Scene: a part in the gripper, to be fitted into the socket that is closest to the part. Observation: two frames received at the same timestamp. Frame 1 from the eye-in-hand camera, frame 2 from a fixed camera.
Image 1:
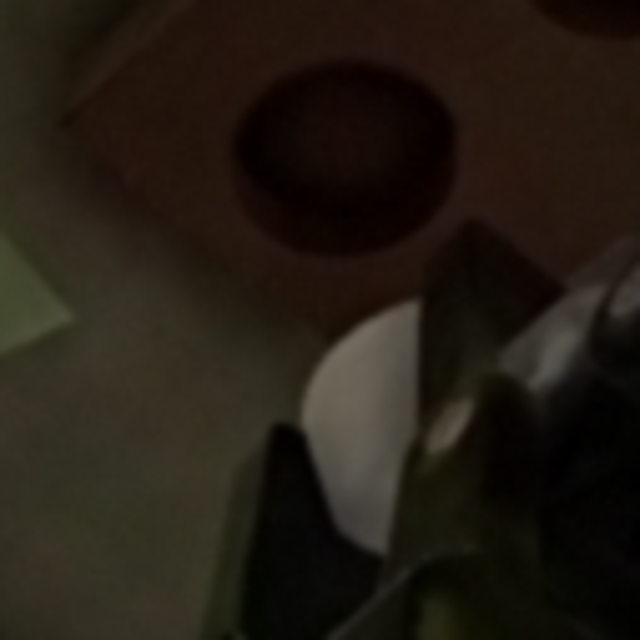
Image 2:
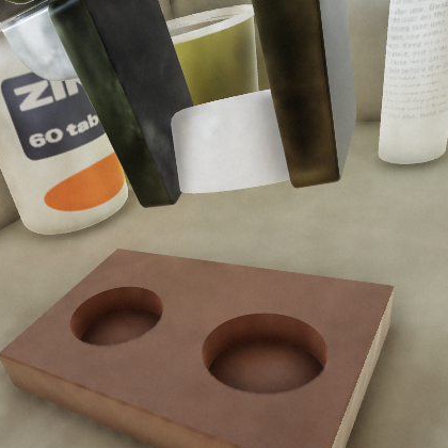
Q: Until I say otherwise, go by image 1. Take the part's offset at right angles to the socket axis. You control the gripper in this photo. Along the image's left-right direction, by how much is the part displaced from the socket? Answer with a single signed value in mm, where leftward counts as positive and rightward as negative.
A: -7.5 mm

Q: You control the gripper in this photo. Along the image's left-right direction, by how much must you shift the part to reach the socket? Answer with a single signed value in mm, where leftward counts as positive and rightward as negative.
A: +7.5 mm

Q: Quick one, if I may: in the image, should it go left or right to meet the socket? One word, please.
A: left

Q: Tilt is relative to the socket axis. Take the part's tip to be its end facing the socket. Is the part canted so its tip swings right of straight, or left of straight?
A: Left

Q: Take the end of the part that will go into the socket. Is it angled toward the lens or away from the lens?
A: Toward the lens

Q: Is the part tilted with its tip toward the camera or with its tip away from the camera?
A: It's tilted 6° with its tip toward the camera.

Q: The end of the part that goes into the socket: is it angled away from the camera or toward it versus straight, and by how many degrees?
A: Toward the camera, 6°

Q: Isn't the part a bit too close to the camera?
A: No

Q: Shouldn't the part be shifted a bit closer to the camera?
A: Yes

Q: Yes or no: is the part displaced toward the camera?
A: No
